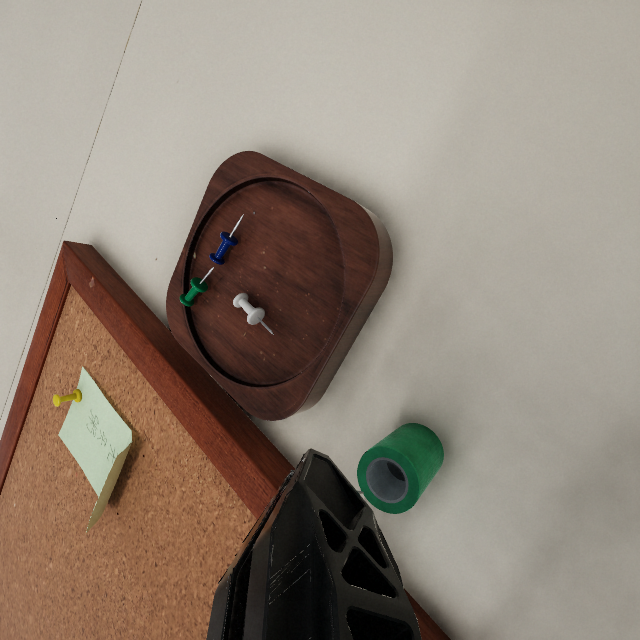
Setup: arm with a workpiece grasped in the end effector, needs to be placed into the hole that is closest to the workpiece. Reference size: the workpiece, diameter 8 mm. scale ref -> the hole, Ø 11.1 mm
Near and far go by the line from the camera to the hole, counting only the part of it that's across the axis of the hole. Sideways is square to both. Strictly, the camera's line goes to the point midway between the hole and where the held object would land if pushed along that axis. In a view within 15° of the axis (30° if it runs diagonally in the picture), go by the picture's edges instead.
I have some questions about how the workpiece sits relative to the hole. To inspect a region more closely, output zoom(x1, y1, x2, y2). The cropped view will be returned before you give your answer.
zoom(290, 440, 420, 570)
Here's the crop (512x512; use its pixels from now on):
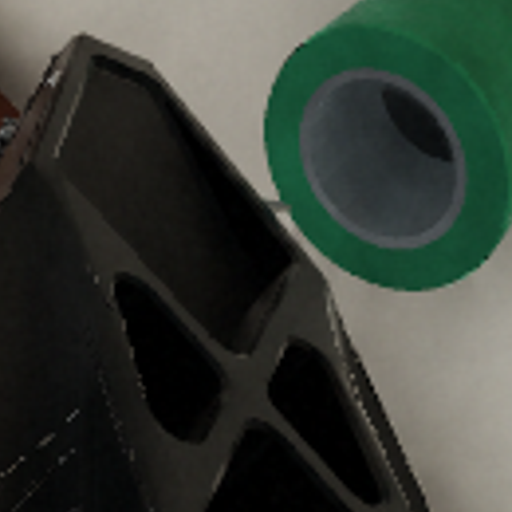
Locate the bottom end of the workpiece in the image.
(292, 207)
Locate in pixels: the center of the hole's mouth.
(380, 158)
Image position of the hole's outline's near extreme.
(429, 110)
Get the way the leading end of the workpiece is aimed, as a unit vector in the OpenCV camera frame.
[0.76, 0.30, 0.58]
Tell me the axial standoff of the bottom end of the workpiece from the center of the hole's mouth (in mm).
4
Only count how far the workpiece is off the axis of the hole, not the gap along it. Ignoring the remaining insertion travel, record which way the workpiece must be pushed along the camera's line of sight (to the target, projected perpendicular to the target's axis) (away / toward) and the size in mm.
Toward, 6 mm
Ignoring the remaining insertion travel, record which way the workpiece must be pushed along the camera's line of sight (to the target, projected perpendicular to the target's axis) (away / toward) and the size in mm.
Toward, 6 mm
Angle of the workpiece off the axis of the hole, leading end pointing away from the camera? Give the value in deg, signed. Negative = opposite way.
0
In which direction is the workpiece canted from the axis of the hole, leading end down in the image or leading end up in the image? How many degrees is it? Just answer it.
28° down
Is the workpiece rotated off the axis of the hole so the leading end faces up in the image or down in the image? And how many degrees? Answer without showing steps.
28° down
